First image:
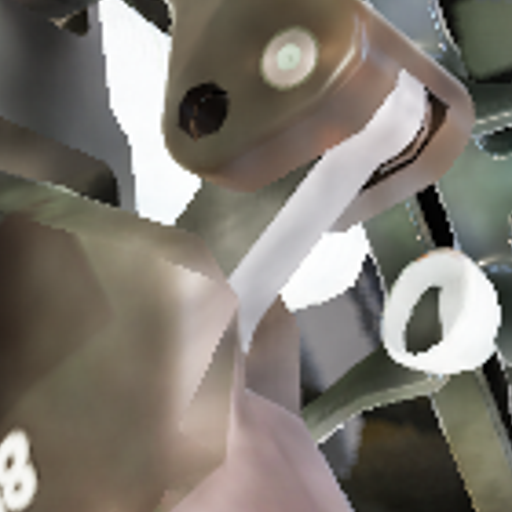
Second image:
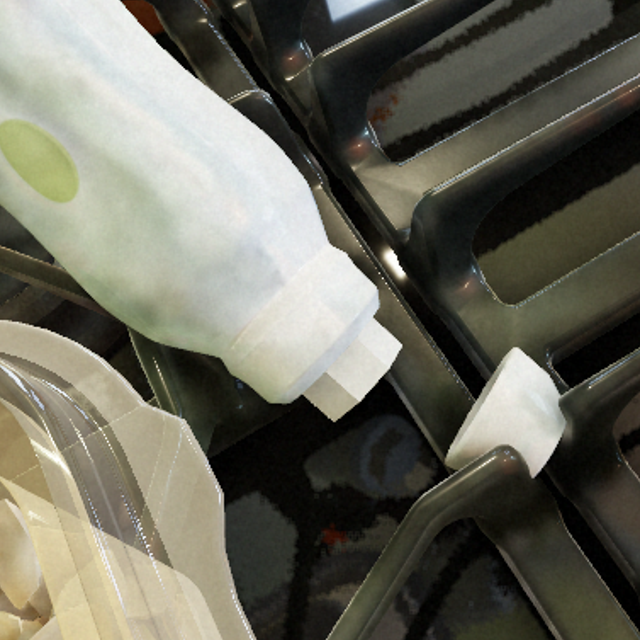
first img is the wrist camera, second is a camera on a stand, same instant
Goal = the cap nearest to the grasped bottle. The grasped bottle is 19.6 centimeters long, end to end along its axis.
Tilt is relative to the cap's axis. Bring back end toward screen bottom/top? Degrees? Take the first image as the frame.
Toward screen top, 3°
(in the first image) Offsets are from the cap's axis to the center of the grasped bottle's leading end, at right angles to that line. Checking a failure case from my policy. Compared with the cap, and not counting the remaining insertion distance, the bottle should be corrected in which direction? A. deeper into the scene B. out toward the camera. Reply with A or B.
B
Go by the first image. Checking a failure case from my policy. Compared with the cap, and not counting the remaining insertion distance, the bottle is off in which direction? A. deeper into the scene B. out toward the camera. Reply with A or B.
A
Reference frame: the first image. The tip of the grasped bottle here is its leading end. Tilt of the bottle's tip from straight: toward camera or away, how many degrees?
Away, 19°
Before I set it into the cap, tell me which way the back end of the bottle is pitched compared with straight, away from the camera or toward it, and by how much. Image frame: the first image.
Toward the camera by 19°
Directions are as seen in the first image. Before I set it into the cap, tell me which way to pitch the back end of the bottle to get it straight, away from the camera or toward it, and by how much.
Away from the camera by 19°
